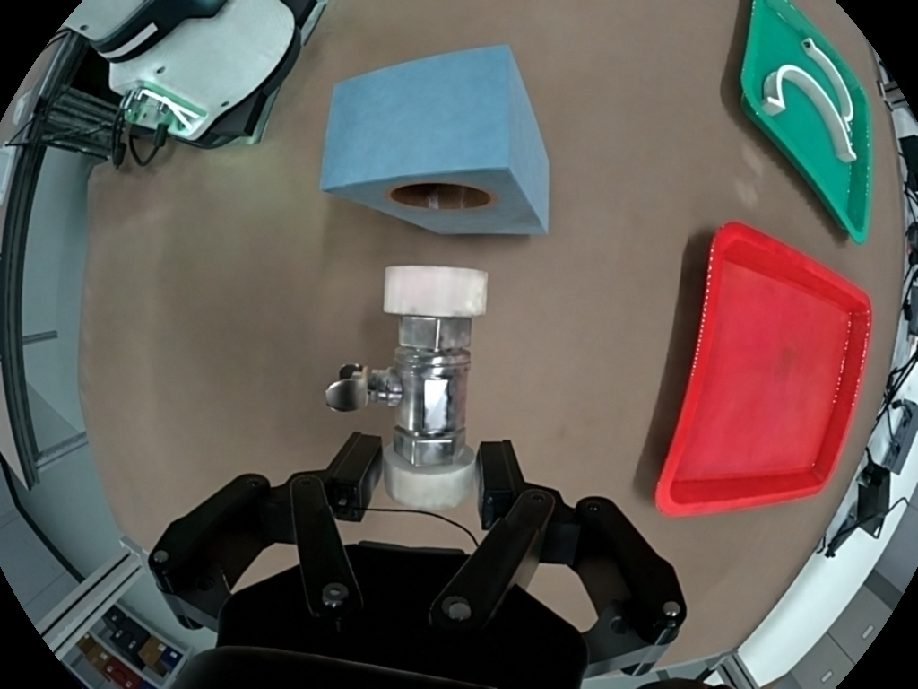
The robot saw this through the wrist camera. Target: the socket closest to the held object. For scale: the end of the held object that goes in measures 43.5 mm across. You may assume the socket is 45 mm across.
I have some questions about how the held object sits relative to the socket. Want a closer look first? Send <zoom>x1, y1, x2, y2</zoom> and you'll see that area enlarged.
<zoom>200, 90, 720, 610</zoom>
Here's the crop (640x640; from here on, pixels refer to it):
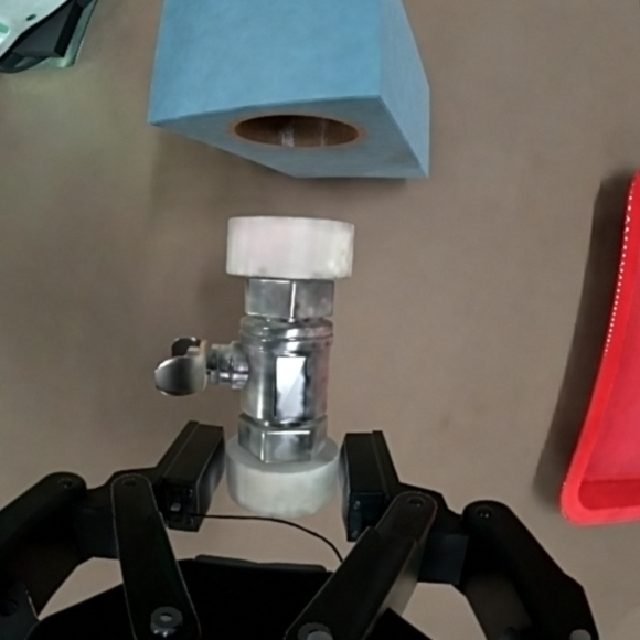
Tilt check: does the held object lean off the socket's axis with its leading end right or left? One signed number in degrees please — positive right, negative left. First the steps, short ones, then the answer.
Leading end at (291, 222)
50 mm back along its center line: (285, 362)
If it were straight, that would be at (286, 362)
The difference has a component of 1.4 px left
At about 2.77 px/mm, that's 1.4 / 2.77 = 0.5 mm
Its tail end leans asin(0.5 / 50) = 1° that way, so its leading end points right
Answer: +1
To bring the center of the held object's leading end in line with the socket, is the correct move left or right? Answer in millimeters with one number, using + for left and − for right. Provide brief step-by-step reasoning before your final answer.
Leading end at (291, 222), socket at (296, 132)
Gap along the axis ≈ 33.2 mm
Pushed straight in, it lands at (295, 129)
Its miss has a component of 0.6 px left
Scale that way ≈ 2.8 px/mm
Offset = 0.6 / 2.8 = 0.2 mm
Answer: -0.2
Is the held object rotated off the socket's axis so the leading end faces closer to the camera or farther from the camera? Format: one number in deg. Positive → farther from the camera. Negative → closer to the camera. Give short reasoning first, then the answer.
Leading end at (291, 222)
50 mm back along its center line: (285, 362)
If it were straight, that would be at (286, 362)
The difference has a component of 0.7 px closer to the camera
At about 0.74 px/mm, that's 0.7 / 0.74 = 0.9 mm
Its tail end leans asin(0.9 / 50) = 1° that way, so its leading end points farther from the camera
Answer: +1
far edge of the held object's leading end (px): (291, 225)
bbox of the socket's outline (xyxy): [233, 114, 358, 146]
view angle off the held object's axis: 86 degrees
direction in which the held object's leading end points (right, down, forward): [0.05, -0.99, -0.14]
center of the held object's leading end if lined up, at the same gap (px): (292, 222)
